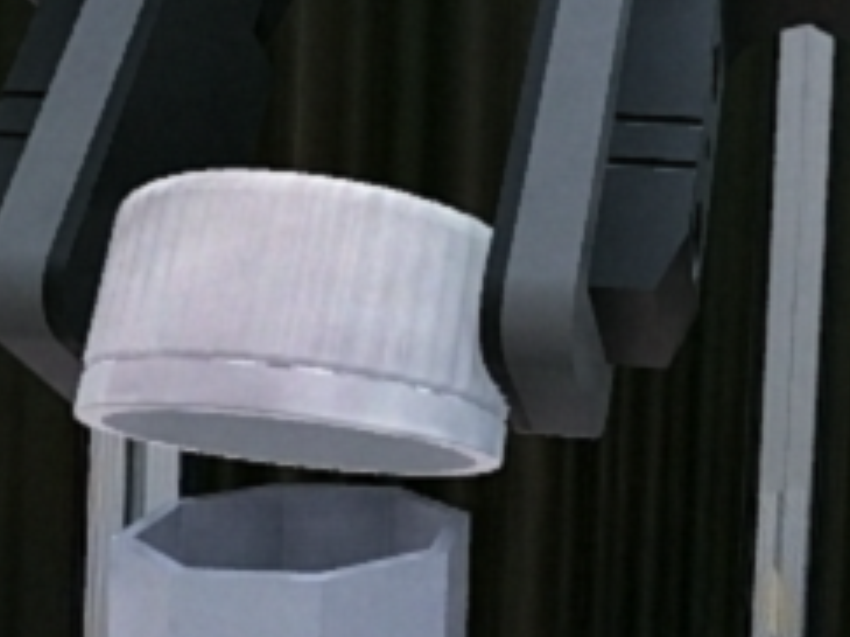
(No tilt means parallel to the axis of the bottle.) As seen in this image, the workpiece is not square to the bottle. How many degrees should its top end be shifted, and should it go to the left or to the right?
8 degrees, to the left
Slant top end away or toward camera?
toward
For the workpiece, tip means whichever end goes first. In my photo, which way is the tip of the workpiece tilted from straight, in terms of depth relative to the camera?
Toward the camera
